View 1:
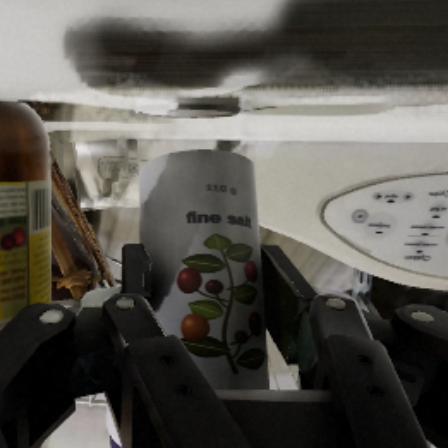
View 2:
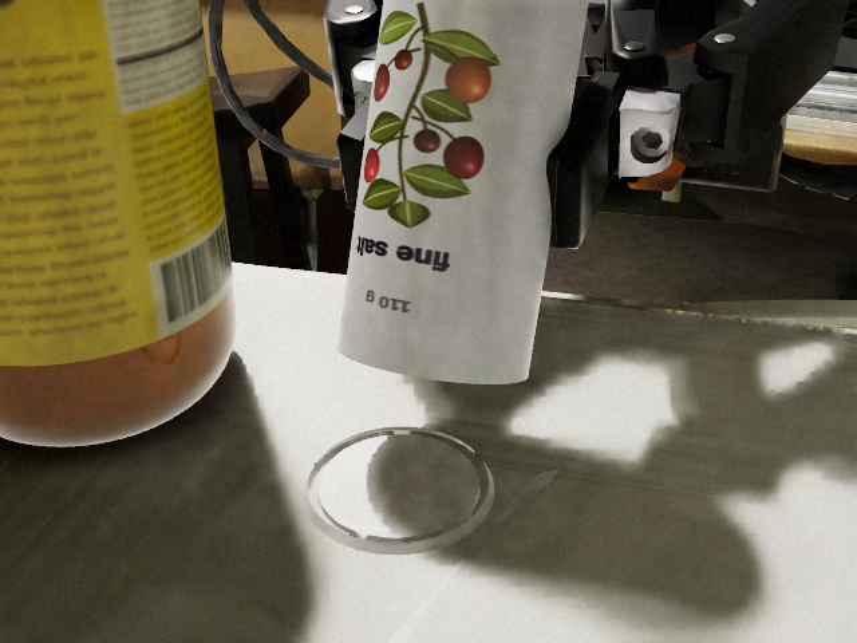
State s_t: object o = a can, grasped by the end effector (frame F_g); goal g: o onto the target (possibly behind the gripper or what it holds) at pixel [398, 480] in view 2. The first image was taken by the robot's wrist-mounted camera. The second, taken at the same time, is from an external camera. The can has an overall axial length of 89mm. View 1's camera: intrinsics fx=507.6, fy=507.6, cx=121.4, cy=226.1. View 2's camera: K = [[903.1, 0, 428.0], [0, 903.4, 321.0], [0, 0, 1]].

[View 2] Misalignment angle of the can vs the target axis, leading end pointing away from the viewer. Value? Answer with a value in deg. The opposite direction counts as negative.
-21.0

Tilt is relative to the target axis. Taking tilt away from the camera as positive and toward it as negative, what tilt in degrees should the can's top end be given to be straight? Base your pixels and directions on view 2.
-21.0°

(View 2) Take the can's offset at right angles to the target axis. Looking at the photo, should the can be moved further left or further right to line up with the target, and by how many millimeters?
Further left, 7.7 mm

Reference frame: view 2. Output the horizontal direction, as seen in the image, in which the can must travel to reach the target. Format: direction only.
left

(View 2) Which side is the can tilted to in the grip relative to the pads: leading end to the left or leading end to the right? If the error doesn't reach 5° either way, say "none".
none

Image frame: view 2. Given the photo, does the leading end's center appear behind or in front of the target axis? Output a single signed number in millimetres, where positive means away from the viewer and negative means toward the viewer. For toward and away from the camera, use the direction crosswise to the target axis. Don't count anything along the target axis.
12.6

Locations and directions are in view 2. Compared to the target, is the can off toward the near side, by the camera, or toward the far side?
Toward the far side, 12.6 mm.

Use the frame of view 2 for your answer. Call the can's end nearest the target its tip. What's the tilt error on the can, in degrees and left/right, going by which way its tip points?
9.3° left

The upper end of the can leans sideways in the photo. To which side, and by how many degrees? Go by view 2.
Right, 9.3°
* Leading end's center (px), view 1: (196, 172)
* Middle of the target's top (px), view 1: (186, 113)
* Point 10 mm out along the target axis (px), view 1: (185, 140)
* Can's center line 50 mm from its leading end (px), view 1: (201, 314)
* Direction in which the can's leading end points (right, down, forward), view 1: [0.00, -0.97, 0.26]
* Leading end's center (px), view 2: (432, 360)
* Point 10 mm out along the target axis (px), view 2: (397, 442)
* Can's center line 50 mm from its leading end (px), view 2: (468, 120)
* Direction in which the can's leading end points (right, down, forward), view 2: [-0.14, 0.98, 0.14]
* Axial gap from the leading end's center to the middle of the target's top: 21.7 mm
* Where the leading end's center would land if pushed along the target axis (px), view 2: (433, 443)
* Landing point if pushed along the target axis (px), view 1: (198, 110)
